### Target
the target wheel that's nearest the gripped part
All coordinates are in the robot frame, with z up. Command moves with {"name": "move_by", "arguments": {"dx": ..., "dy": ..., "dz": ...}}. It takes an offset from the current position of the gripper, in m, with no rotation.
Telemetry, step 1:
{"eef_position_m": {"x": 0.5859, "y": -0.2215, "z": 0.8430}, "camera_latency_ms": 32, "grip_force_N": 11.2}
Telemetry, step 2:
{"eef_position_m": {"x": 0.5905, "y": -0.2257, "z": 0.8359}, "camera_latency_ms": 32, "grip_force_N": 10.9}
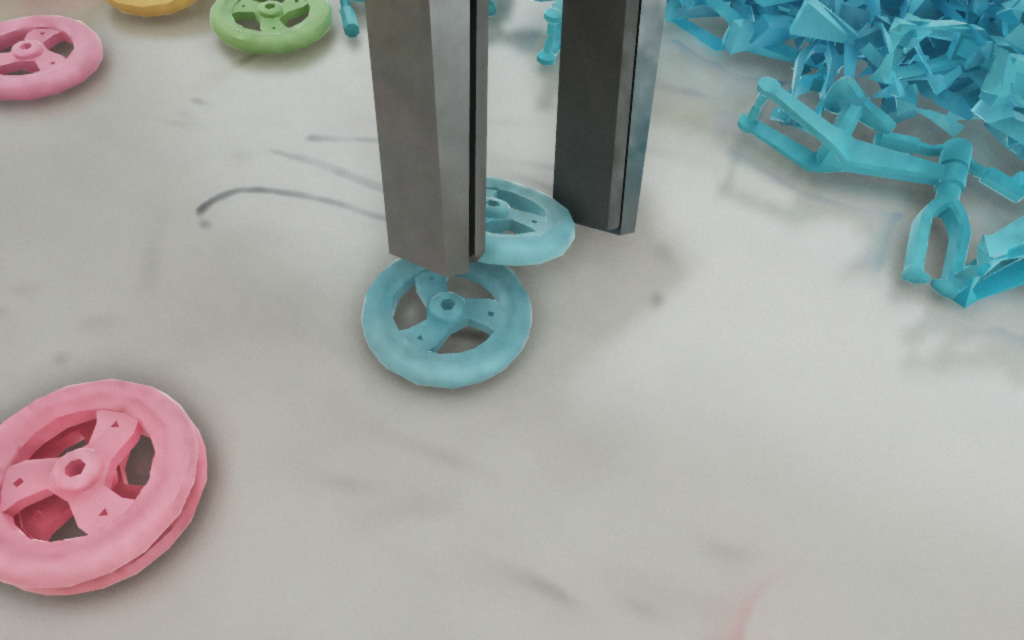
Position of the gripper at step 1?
{"x": 0.5859, "y": -0.2215, "z": 0.8430}
